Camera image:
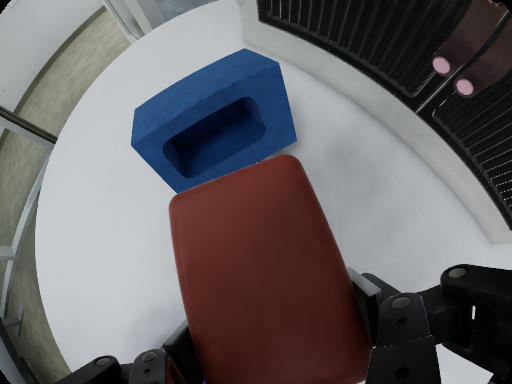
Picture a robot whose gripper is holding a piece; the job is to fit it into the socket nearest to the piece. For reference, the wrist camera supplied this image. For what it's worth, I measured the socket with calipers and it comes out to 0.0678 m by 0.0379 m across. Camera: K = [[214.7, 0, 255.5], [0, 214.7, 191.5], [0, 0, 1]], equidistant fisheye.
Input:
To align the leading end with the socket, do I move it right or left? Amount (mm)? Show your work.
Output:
Leading end at [235, 185], socket at [216, 139]
Gap along the axis ≈ 45.6 mm
Pushed straight in, it lands at [211, 138]
Its miss has a component of 4.0 px left
Scale that way ≈ 1.53 px/mm
Offset = 4.0 / 1.53 = 2.6 mm
=> right, 2.6 mm

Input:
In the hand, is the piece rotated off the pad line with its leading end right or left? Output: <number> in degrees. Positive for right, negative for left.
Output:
-1

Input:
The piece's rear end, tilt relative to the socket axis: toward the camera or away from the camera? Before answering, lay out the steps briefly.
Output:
If it were straight, the piece would be seen about 49° from end-on
It's seen about 59° from end-on
Its rear end leans 59 - 49 = 10° away from the camera, so its leading end points toward the camera
=> away

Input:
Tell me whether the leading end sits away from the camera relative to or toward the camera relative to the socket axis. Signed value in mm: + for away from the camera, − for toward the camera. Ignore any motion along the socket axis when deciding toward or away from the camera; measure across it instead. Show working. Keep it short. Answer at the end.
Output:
Leading end at [235, 185], socket at [216, 139]
Gap along the axis ≈ 45.6 mm
Pushed straight in, it lands at [211, 138]
Its miss has a component of 3.1 px toward the camera
Scale that way ≈ 1.24 px/mm
Offset = 3.1 / 1.24 = 2.5 mm
=> -2.5

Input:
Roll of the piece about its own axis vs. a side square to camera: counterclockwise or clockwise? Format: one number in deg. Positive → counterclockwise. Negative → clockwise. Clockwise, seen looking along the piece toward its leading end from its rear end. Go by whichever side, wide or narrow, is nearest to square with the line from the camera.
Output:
10

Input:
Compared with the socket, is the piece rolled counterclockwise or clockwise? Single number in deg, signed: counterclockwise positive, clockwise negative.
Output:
-1

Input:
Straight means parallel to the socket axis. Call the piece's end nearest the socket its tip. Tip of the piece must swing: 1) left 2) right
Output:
1

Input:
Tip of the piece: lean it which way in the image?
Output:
Left

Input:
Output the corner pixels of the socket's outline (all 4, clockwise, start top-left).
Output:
[157, 147], [252, 92], [268, 135], [187, 181]

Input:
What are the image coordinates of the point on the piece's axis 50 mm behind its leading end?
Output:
[263, 285]

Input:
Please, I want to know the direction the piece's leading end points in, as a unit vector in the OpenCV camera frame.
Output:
[-0.27, -0.84, 0.46]

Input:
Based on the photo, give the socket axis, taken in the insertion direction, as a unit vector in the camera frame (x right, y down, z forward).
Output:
[-0.41, -0.68, 0.60]

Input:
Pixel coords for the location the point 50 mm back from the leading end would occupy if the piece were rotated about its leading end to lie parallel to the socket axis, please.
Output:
[282, 274]
